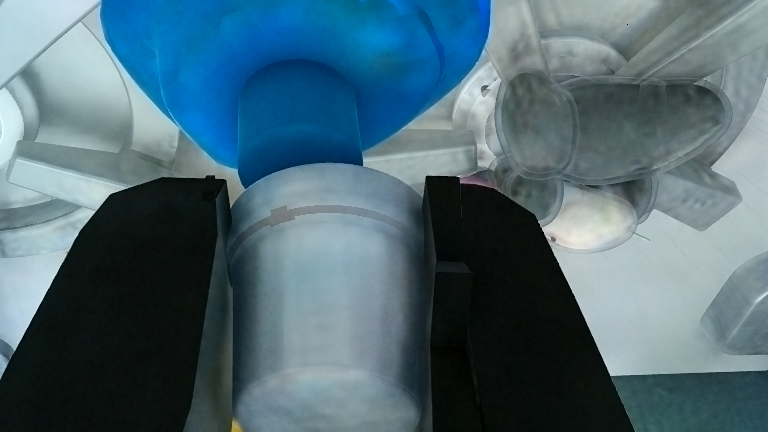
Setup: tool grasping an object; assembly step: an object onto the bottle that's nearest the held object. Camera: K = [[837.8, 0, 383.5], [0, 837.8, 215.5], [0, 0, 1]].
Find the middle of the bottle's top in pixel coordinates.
[300, 172]
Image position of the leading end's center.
[332, 233]
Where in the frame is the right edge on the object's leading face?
[437, 233]
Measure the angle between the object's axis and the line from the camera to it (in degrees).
51 degrees
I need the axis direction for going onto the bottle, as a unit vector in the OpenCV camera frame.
[-0.10, -0.76, 0.64]
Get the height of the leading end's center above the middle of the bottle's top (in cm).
0.8 cm
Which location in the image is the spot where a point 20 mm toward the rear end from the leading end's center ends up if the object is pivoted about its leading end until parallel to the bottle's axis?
[343, 383]
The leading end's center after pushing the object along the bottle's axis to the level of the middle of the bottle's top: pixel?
[328, 180]
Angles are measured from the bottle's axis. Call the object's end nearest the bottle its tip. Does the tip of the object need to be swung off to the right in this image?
No.
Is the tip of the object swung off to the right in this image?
Yes.
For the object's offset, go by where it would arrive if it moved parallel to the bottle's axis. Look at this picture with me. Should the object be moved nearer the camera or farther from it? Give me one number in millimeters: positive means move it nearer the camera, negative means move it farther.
+2 mm
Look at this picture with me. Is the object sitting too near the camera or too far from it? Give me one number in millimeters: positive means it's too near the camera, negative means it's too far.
-2 mm
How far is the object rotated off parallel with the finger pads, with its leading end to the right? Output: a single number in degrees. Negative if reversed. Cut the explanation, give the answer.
-1
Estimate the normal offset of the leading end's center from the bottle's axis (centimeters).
0.4 cm
